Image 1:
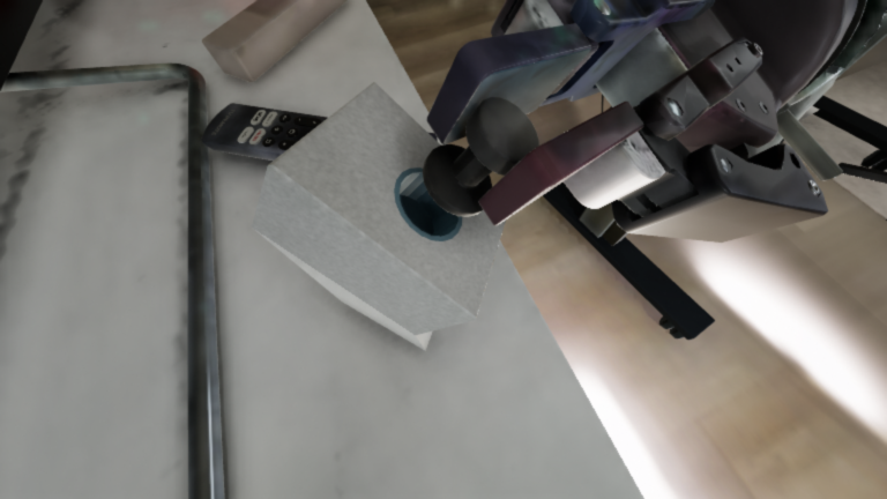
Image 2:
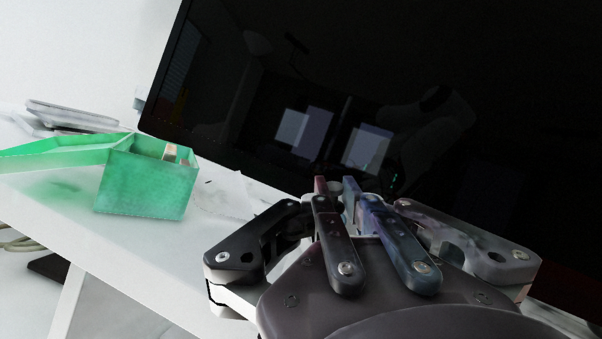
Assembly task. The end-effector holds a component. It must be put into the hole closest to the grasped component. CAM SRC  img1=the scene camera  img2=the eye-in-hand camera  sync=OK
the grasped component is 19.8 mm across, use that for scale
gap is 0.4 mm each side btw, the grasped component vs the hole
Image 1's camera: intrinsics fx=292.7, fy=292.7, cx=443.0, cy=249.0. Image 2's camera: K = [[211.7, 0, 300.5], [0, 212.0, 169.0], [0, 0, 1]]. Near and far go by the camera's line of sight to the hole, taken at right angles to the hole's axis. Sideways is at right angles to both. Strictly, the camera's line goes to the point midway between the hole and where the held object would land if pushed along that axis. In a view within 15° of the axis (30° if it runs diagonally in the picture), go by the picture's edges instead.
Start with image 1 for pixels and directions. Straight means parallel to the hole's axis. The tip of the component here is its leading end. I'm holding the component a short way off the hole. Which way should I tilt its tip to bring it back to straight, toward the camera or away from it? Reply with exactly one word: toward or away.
toward
